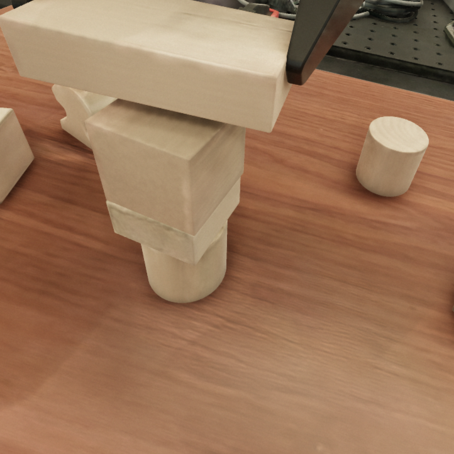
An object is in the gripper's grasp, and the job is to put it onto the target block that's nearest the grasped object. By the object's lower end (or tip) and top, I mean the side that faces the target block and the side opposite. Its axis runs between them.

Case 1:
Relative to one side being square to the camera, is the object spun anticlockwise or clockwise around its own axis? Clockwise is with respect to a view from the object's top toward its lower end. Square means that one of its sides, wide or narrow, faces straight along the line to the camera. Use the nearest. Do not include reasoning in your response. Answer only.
Clockwise
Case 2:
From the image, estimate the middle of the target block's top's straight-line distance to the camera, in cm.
10.7 cm
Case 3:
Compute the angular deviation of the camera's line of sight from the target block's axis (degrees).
56
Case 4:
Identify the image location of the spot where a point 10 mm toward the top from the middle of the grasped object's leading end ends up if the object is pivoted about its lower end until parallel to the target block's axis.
[167, 37]
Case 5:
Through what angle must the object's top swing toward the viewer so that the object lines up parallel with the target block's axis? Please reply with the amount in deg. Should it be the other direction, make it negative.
-1
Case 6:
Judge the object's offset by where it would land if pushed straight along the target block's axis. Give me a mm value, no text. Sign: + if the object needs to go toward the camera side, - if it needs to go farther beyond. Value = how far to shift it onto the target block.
3.0
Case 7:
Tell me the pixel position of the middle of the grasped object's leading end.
[170, 74]
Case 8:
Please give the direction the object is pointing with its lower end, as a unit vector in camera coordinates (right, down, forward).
[-0.12, 0.74, 0.66]
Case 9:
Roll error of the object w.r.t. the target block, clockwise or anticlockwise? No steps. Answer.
Anticlockwise
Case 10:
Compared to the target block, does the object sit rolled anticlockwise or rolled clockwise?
Anticlockwise
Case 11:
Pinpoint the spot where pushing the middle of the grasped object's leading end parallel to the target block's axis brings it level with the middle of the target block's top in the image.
[173, 102]
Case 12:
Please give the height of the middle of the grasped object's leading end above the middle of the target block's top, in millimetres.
8.4
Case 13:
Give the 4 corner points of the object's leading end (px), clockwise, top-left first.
[19, 76], [94, 28], [297, 72], [270, 134]
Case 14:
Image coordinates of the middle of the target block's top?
[172, 109]
